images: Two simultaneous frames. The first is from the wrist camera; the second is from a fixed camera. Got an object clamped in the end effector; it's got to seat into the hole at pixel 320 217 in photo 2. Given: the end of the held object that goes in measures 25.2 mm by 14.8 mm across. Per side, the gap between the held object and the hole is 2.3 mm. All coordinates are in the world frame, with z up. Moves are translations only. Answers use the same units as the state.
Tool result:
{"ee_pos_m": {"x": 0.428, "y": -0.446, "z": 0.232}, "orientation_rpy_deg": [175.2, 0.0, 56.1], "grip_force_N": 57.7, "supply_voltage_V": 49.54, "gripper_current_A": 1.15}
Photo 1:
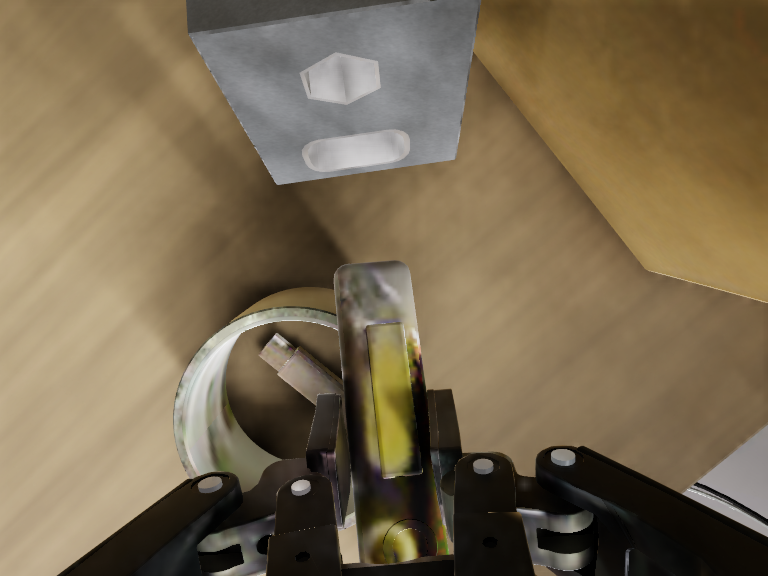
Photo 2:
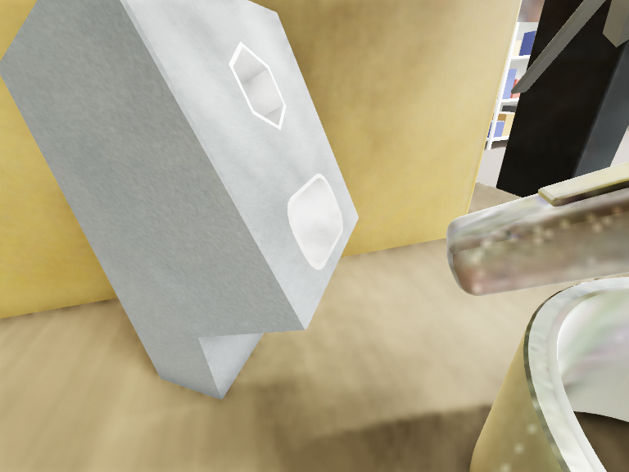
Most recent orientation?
[175.2, 0.0, 56.1]
